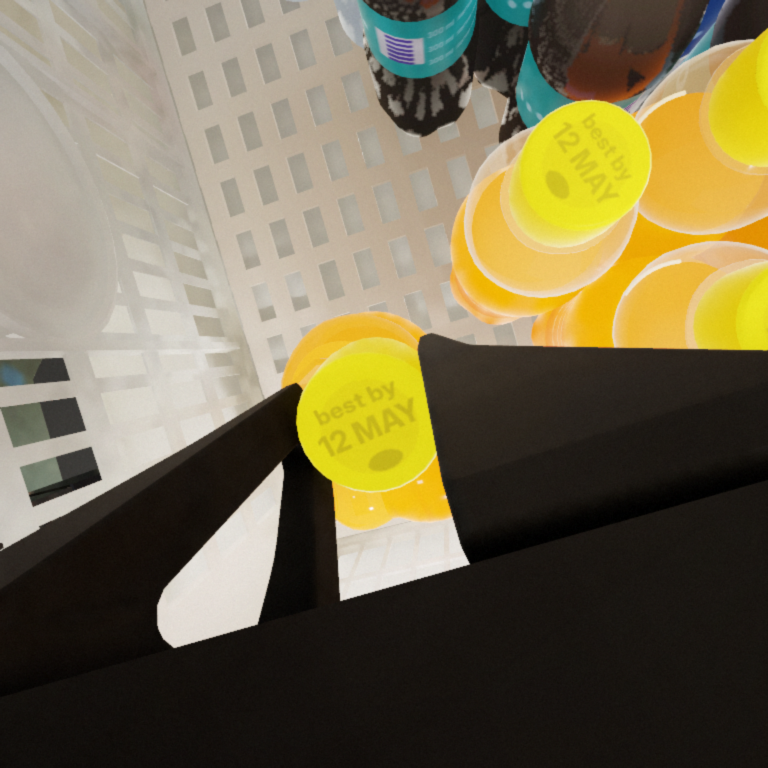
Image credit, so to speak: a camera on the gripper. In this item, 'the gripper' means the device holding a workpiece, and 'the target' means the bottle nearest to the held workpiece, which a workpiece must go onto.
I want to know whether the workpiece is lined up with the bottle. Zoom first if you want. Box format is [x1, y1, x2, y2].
[200, 200, 570, 570]
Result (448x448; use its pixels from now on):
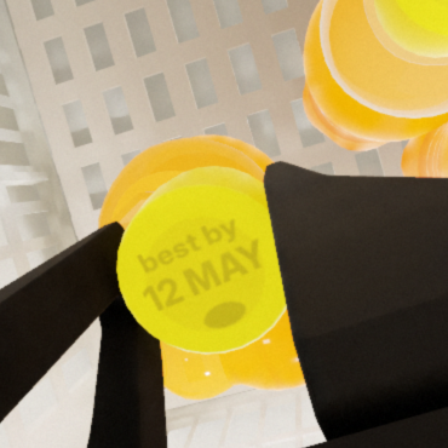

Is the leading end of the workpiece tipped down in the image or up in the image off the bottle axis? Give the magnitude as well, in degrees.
10° up

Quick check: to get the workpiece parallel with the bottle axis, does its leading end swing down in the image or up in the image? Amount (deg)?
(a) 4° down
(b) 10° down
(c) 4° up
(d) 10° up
b

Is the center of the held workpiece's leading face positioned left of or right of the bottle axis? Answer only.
right

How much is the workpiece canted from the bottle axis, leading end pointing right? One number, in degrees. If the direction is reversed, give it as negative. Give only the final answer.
-3

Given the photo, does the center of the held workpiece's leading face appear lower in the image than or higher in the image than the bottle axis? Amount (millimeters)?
2.3 mm higher

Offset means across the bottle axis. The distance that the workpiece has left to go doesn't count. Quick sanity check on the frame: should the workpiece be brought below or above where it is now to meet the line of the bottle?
Below

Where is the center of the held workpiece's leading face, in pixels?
[215, 240]

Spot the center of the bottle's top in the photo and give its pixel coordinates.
[159, 246]

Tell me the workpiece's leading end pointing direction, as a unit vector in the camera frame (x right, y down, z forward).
[0.08, -0.25, 0.97]

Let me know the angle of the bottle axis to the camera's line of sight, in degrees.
15

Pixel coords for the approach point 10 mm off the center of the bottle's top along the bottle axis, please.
[146, 253]

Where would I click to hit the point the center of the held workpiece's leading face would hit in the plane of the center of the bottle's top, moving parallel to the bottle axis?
[221, 235]

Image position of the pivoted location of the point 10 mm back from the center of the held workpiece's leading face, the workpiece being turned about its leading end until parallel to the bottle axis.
[206, 247]
